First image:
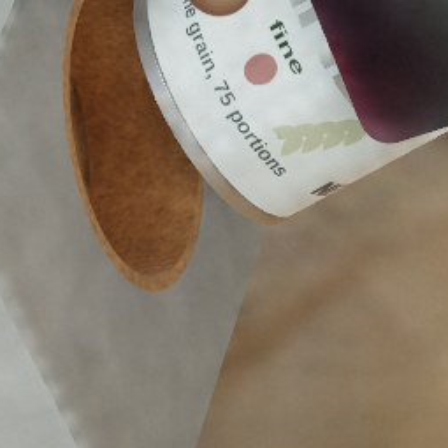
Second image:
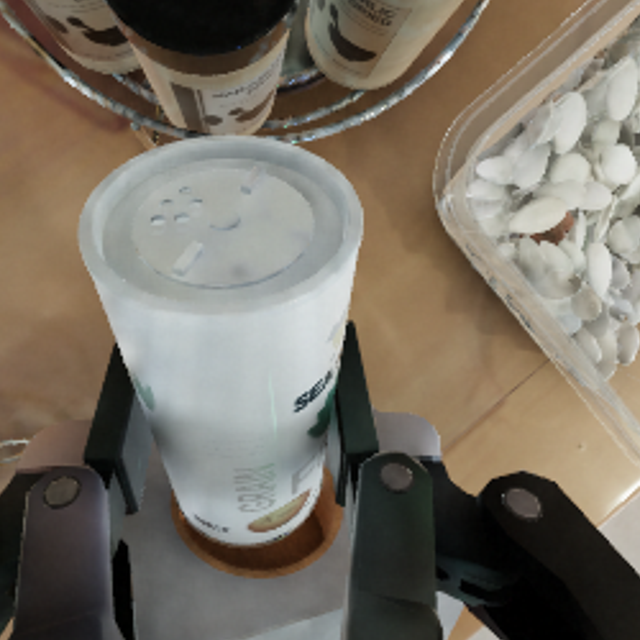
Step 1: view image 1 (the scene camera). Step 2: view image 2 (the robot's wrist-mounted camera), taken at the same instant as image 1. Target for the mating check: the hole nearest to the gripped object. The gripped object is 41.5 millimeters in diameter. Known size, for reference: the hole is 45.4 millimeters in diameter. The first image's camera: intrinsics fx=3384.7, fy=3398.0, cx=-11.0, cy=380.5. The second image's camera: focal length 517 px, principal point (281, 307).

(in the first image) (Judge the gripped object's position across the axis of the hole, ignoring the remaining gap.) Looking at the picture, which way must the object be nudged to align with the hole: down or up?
Down

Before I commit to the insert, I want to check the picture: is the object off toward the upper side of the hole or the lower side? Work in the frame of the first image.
It's off toward the upper side in the picture.

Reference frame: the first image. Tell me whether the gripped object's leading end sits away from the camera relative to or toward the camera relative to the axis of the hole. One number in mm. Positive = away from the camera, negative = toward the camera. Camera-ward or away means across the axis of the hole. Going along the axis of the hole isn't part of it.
3.3

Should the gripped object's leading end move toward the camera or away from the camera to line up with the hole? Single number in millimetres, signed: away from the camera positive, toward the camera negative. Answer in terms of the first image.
-3.3

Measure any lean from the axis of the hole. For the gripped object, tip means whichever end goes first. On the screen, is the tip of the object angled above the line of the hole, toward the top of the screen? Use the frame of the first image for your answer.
No

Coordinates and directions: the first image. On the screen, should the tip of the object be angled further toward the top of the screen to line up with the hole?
Yes
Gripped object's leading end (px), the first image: (213, 102)
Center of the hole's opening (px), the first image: (136, 125)
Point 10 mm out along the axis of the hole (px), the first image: (197, 116)
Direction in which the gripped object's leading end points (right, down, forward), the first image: [-0.79, 0.42, 0.45]
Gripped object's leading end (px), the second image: (248, 470)
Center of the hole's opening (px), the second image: (257, 496)
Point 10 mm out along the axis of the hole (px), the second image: (260, 472)
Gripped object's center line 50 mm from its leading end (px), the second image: (238, 367)
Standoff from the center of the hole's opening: 11.5 mm
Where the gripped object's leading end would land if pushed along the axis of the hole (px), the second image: (245, 497)
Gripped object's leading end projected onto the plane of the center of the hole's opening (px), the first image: (143, 112)

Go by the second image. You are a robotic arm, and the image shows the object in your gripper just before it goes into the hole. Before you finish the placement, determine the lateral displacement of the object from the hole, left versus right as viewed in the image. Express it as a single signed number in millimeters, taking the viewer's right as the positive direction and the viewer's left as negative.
-3.6 mm

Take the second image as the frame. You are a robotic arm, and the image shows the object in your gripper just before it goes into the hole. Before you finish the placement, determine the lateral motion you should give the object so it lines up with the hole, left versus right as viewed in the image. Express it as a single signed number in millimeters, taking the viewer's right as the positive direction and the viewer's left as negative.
+3.6 mm
